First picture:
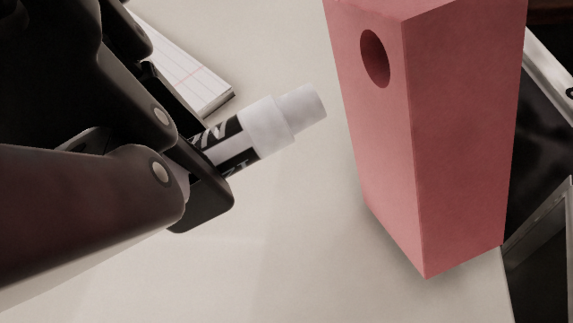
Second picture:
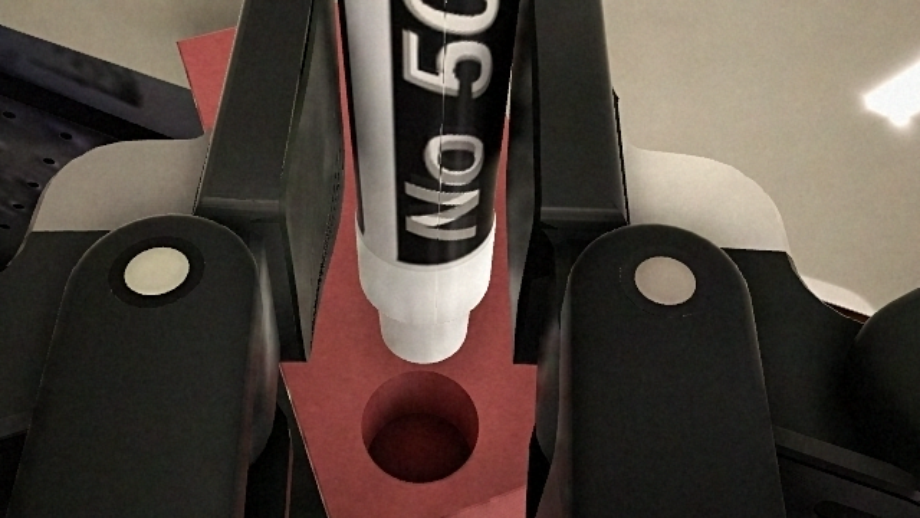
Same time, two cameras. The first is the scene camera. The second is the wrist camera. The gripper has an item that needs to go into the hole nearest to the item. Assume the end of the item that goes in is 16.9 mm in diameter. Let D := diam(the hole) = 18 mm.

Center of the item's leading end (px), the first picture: [318, 99]
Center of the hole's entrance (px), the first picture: [374, 59]
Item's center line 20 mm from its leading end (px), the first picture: [261, 130]
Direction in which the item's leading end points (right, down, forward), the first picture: [0.88, -0.47, -0.04]
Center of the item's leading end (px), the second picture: [424, 326]
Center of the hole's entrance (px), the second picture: [420, 425]
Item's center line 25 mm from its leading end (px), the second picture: [425, 207]
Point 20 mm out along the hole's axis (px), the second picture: [421, 374]
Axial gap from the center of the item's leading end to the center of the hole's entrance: 19.0 mm
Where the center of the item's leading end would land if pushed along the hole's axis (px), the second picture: [422, 379]
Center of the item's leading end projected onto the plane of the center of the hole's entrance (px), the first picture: [372, 77]

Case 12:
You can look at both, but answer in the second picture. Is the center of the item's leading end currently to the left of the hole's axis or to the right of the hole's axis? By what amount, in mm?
Right, 0.2 mm

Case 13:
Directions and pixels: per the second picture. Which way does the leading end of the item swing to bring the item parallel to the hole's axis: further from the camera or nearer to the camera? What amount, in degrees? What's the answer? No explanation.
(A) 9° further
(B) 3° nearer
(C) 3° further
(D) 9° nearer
A

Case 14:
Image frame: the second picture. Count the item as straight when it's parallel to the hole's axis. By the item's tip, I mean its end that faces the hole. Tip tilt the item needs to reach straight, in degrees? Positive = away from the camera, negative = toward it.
+9°

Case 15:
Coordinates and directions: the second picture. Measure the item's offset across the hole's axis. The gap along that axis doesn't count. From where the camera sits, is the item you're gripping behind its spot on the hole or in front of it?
Behind

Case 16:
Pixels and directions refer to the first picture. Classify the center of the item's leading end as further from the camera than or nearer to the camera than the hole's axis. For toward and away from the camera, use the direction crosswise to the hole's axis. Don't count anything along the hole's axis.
Further

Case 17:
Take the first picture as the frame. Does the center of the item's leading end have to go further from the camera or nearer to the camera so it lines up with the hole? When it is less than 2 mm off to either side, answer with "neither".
Nearer
